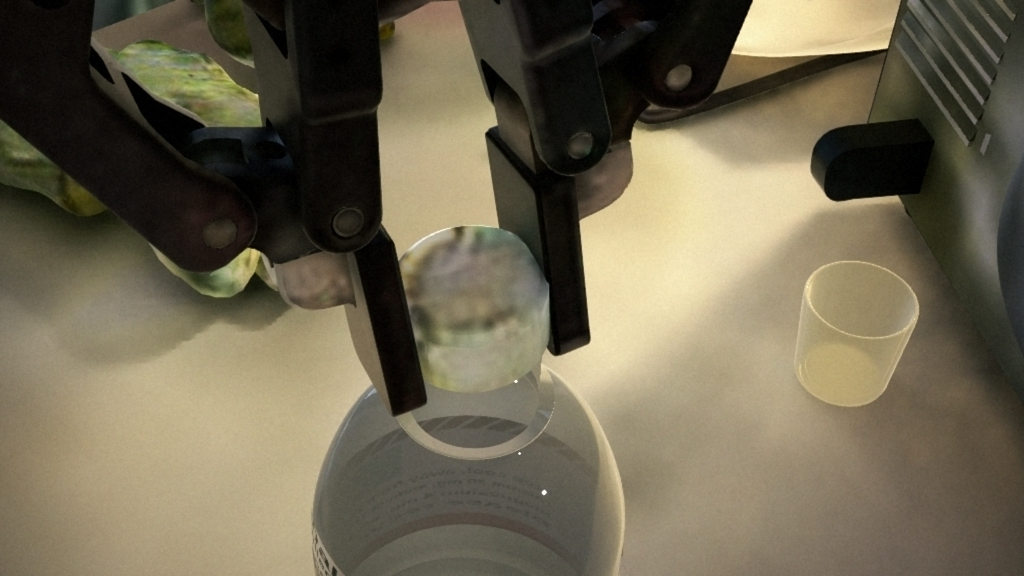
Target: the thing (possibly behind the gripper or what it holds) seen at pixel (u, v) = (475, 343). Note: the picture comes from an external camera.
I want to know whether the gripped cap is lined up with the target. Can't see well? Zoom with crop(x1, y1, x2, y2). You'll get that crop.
crop(330, 240, 570, 480)
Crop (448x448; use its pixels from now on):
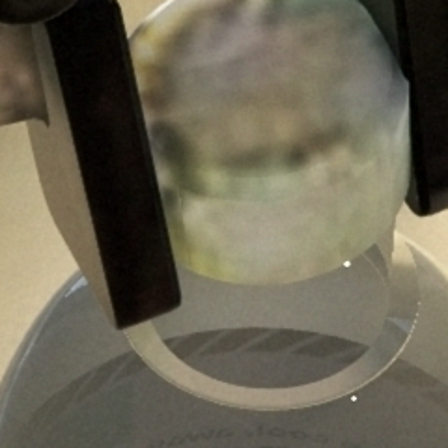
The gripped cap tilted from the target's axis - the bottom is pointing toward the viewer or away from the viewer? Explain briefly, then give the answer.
If it were straight, the gripped cap would be seen about 44° from end-on
It's seen about 38° from end-on
Its top leans 44 - 38 = 6° toward the viewer, so its bottom points away from the viewer
Answer: Away
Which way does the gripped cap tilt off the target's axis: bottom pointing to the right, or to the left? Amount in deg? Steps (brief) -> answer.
Bottom at [267, 168]
10 mm back along its center line: [261, 100]
If it were straight, that would be at [270, 91]
The difference has a component of 8.6 px to the left
At about 10.92 px/mm, that's 8.6 / 10.92 = 0.8 mm
Its top leans asin(0.8 / 10) = 5° that way, so its bottom points to the right
Answer: 5° right
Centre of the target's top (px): [271, 193]
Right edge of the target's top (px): [398, 198]
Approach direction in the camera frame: [-0.04, 0.72, 0.69]
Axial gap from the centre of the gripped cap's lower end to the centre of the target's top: 3.8 mm
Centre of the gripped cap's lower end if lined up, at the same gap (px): [272, 166]
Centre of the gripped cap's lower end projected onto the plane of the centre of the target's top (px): [266, 195]
